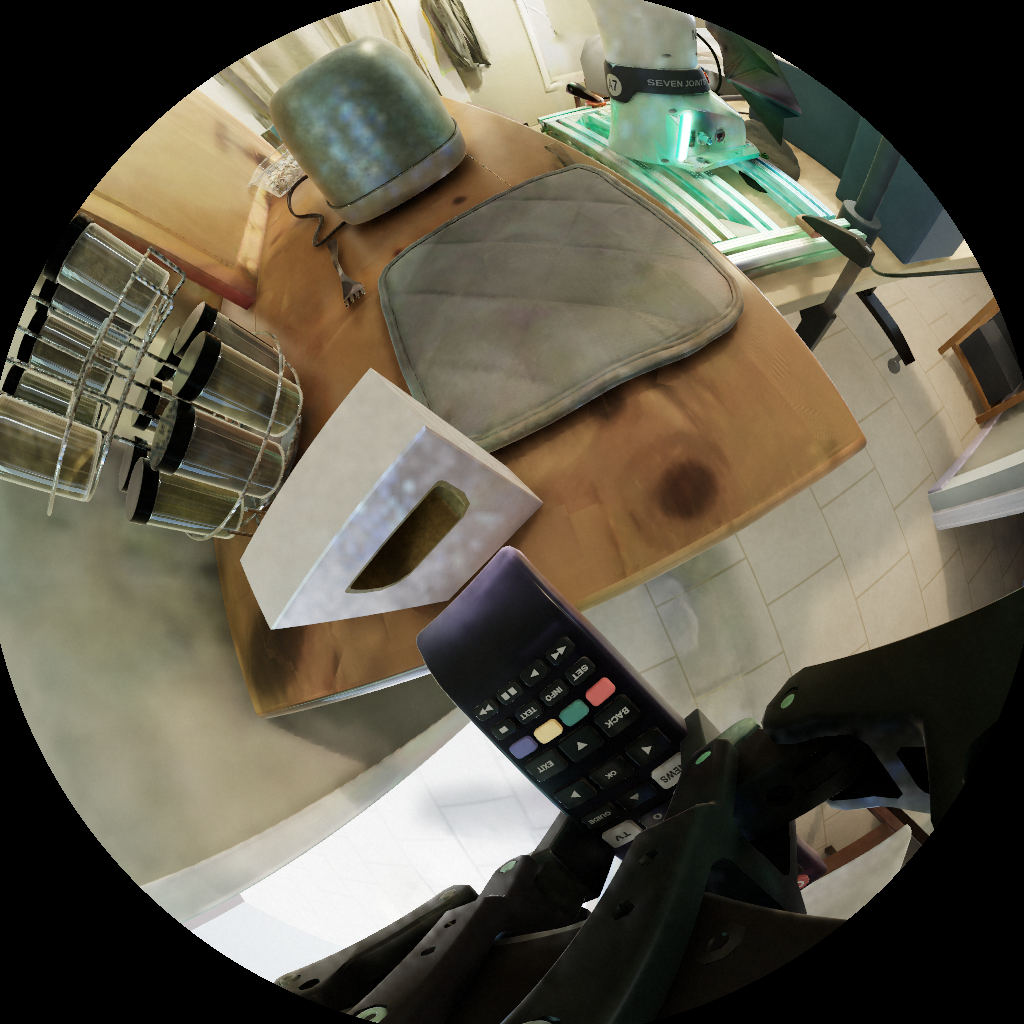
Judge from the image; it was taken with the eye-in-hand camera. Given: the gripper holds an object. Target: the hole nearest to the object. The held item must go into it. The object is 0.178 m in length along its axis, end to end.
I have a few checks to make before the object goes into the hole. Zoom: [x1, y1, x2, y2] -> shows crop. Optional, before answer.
[280, 360, 790, 870]
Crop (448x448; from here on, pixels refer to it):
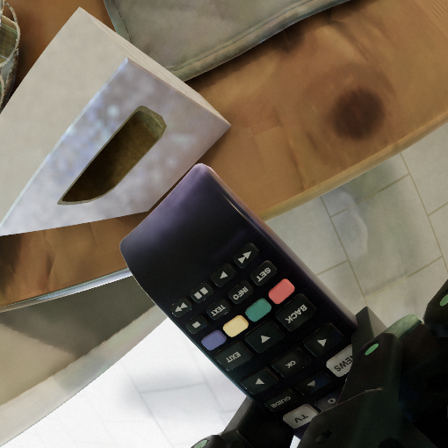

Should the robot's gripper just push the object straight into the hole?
No. Shift the object 3.4 mm left and 2.1 mm to the near side. Then guide it straight in.
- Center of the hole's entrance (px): (116, 161)
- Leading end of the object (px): (162, 202)
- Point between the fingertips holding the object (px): (325, 368)
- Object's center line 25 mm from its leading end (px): (209, 257)
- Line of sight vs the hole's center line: 66°
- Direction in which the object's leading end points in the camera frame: [-0.66, -0.69, 0.30]
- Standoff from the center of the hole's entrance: 22.1 mm
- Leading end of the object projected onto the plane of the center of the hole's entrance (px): (125, 157)
